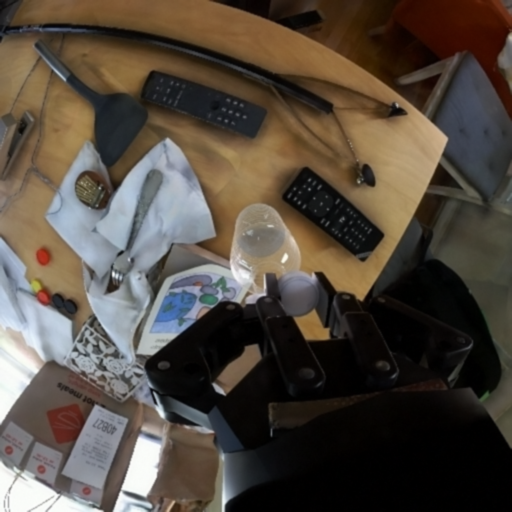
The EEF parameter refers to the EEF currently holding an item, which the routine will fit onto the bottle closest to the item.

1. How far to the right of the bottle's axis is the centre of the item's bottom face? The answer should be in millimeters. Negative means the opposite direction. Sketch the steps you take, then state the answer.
Leading end at [294, 291], bottle at [268, 278]
Gap along the axis ≈ 27.7 mm
Pushed straight on, it lands at [288, 274]
Its miss has a component of 20.4 px to the right
Scale that way ≈ 1.35 px/mm
Offset = 20.4 / 1.35 = 15.1 mm
=> 15.1
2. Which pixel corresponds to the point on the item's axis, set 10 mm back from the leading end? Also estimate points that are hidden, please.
[297, 296]
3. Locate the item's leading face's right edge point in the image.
[315, 285]
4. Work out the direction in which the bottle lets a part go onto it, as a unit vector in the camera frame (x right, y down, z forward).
[-0.03, -0.33, 0.94]
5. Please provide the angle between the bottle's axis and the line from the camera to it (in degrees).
25
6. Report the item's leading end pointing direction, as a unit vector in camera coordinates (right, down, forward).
[-0.03, -0.20, 0.98]
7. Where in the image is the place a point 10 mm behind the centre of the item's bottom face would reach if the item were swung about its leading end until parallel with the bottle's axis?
[297, 299]
